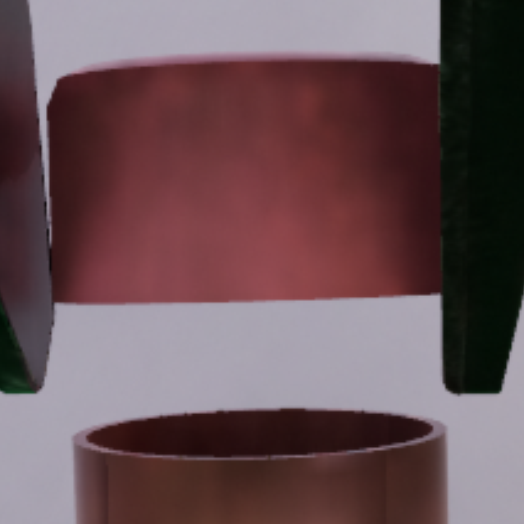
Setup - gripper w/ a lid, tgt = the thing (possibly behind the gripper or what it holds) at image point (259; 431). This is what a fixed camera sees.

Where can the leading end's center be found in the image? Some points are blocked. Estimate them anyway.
(257, 296)

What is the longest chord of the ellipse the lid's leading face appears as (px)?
409 px

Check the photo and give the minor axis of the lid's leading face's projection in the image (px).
10 px

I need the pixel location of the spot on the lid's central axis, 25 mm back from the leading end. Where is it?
(251, 64)

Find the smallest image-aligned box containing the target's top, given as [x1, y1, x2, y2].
[71, 407, 447, 459]

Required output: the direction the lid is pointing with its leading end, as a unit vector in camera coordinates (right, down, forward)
[0.03, 1.00, 0.05]

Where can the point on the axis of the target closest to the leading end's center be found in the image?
(255, 294)

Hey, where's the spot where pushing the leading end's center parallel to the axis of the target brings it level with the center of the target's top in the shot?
(261, 435)

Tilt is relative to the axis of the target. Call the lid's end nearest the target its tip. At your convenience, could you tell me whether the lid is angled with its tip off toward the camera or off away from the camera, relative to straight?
Toward

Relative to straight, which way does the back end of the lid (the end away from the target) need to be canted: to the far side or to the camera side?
Camera side

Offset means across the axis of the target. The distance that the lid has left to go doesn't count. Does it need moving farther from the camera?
Yes.

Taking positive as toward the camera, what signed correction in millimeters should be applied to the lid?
-3.5 mm

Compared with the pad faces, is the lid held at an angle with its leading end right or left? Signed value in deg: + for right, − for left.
0
